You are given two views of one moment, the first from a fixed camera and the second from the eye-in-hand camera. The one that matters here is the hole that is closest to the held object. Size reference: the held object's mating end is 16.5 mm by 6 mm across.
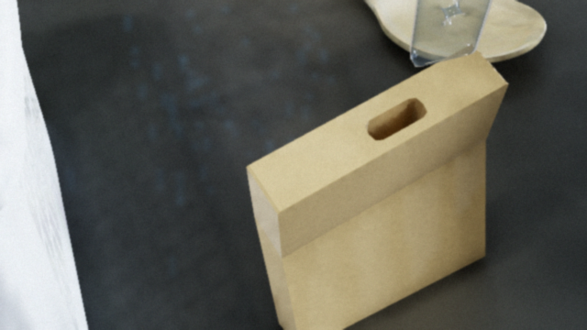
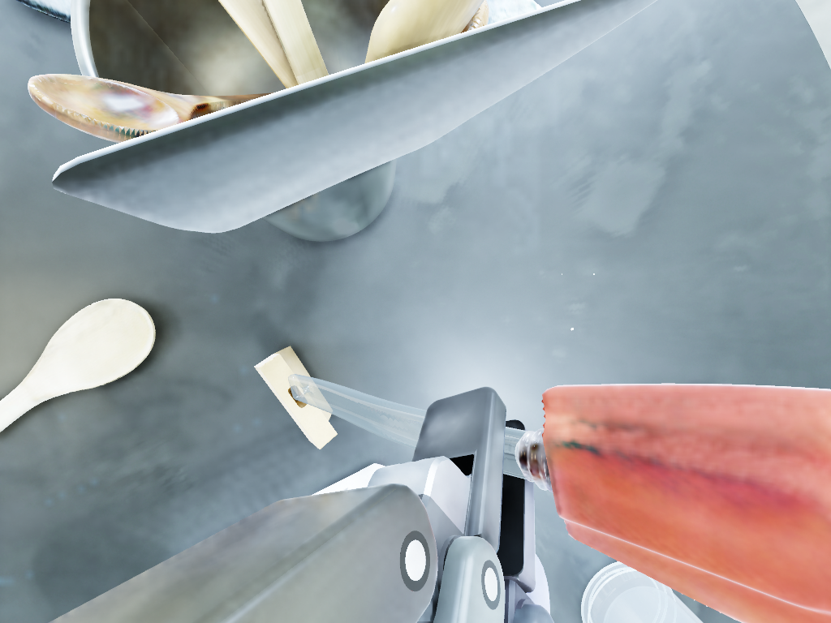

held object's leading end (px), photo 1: (442, 53)
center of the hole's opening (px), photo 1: (396, 119)
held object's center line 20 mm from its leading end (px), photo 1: (453, 10)
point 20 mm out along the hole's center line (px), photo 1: (404, 76)
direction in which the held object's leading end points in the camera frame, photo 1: [0.05, 0.33, 0.94]
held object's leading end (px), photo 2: (293, 386)
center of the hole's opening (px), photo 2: (297, 396)
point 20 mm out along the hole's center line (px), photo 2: (304, 399)
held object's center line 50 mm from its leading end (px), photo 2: (327, 394)
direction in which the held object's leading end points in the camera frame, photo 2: [-0.62, 0.08, 0.78]
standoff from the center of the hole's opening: 20 mm
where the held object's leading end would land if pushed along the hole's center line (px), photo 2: (287, 384)
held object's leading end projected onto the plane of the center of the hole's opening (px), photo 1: (430, 98)
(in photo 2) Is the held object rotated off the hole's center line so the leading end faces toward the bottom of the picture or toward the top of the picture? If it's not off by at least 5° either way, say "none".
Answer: none
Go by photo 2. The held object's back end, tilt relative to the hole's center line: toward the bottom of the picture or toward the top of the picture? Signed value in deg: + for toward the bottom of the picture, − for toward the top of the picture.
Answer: 1
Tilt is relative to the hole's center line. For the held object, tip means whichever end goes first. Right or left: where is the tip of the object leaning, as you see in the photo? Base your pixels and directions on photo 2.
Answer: left
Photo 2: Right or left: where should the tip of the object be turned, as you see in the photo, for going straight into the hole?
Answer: right
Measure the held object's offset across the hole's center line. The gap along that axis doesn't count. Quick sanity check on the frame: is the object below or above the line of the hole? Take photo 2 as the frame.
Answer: Above
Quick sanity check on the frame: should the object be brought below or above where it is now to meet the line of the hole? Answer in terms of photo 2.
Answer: Below
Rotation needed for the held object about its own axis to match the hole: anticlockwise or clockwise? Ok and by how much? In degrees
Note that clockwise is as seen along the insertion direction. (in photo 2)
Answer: anticlockwise, 18°
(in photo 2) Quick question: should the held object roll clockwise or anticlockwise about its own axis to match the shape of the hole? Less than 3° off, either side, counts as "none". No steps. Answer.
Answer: anticlockwise
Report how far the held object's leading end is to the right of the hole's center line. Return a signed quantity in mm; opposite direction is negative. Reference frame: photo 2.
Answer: -7
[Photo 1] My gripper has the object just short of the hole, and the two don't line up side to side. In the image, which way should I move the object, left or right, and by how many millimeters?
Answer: Left, 7 mm
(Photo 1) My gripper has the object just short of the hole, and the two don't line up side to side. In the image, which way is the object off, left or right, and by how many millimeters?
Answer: Right, 7 mm
